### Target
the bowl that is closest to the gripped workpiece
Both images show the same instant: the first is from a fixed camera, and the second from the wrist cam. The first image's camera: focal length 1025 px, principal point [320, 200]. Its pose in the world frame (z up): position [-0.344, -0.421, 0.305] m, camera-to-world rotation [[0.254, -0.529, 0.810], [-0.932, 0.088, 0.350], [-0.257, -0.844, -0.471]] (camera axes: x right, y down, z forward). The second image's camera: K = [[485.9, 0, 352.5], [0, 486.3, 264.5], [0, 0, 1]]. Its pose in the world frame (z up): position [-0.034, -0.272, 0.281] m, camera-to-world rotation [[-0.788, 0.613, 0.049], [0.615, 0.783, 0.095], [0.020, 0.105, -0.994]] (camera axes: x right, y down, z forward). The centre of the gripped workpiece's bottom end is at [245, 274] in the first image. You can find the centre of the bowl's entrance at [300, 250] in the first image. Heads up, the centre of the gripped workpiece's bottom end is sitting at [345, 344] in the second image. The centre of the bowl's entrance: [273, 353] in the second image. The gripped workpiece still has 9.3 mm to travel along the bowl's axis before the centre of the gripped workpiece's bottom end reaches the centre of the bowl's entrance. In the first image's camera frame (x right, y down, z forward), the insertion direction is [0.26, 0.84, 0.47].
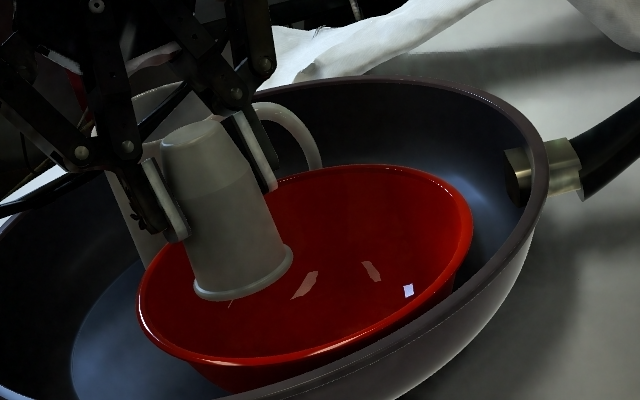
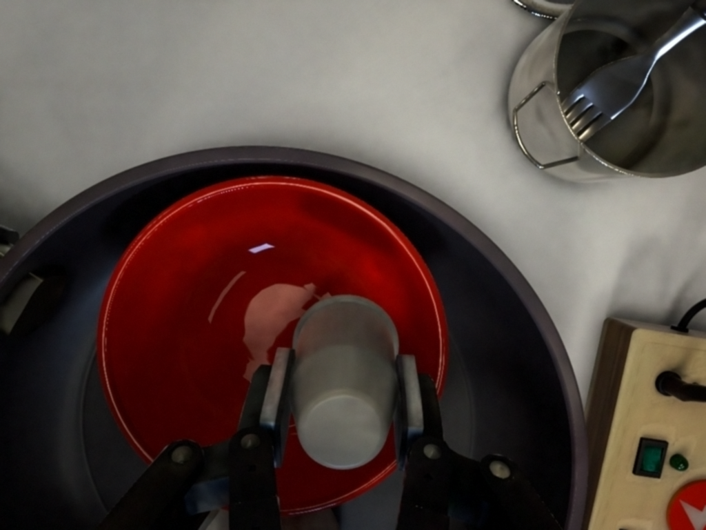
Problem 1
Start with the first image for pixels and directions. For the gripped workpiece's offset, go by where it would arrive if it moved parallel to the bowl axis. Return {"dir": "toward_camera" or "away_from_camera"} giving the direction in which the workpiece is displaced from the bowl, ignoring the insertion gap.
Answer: {"dir": "toward_camera"}
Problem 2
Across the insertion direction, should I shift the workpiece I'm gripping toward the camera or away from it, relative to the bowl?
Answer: I should shift it away from the camera.
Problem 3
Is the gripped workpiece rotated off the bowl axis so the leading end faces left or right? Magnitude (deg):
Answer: Right, 2°
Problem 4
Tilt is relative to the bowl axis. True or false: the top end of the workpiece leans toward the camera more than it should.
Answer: False
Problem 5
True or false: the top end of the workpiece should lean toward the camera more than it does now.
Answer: True
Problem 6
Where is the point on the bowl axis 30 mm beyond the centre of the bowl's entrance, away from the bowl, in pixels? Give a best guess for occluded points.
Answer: [283, 196]
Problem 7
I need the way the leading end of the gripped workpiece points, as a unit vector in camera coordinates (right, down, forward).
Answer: [0.31, 0.88, 0.37]
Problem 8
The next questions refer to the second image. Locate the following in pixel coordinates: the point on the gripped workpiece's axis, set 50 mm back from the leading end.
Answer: [343, 399]
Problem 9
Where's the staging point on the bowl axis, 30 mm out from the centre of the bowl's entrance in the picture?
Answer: [263, 374]
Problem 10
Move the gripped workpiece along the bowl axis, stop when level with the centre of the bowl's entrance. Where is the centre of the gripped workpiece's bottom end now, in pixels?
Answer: [345, 338]
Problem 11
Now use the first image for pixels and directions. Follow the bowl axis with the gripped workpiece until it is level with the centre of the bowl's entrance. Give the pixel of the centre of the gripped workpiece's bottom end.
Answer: [251, 291]
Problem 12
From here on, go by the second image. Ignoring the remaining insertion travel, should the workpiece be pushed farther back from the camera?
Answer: Yes.
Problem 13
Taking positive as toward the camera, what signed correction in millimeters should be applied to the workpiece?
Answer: -14.8 mm
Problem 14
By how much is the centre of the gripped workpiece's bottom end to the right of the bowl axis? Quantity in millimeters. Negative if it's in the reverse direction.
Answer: 30.6
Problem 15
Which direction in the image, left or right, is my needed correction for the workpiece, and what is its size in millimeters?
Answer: Left, 30.6 mm
